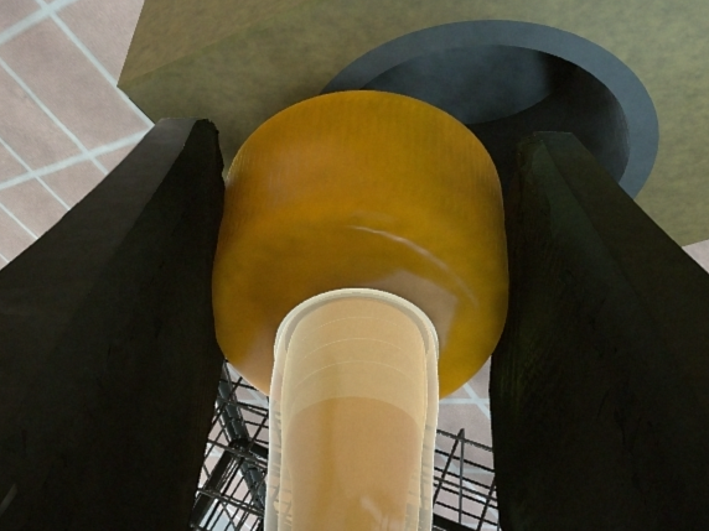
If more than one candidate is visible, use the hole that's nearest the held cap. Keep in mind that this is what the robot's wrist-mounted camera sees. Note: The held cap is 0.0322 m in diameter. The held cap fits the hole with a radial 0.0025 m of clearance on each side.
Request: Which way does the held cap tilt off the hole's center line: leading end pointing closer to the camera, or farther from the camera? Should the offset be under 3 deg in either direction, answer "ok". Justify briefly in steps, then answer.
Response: Leading end at [363, 204]
30 mm back along its center line: [351, 408]
If it were straight, that would be at [357, 448]
The difference has a component of 32.7 px closer to the camera
At about 5.01 px/mm, that's 32.7 / 5.01 = 6.5 mm
Its tail end leans asin(6.5 / 30) = 13° that way, so its leading end points farther from the camera
Answer: Farther
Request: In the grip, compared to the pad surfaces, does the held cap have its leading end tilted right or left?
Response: Right
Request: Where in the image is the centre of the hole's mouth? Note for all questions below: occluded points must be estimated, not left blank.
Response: [476, 163]
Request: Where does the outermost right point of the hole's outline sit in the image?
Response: [628, 158]
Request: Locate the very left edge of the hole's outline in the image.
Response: [325, 169]
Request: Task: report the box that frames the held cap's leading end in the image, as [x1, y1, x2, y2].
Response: [228, 84, 501, 304]
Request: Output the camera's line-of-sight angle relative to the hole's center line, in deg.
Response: 47
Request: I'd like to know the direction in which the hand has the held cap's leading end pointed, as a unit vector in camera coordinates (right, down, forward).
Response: [0.01, -0.58, 0.82]
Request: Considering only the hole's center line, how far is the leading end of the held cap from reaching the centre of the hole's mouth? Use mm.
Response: 6.5 mm
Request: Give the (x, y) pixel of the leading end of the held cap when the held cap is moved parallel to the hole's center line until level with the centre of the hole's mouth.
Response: [365, 163]
